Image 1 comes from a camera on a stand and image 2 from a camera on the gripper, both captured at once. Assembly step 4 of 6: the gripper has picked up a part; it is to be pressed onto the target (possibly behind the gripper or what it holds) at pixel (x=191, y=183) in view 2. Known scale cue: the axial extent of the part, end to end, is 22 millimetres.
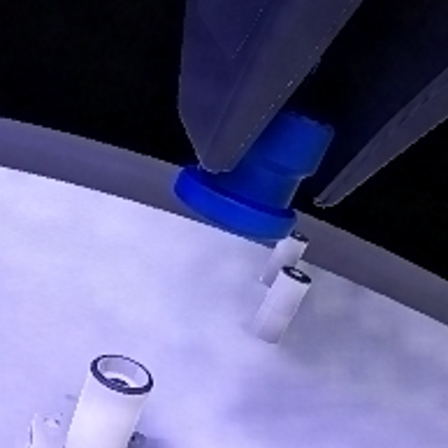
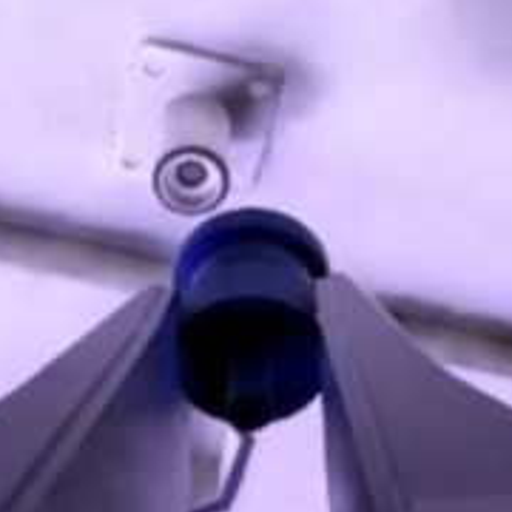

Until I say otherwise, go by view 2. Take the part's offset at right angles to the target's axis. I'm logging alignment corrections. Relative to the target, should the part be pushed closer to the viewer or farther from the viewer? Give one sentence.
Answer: It should be pushed farther from the viewer.

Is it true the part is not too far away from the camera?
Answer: Yes

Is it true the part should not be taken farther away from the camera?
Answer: No

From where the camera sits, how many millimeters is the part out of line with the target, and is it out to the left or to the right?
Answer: 6 mm, to the right

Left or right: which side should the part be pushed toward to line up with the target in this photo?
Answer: left

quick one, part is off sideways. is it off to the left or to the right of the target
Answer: to the right
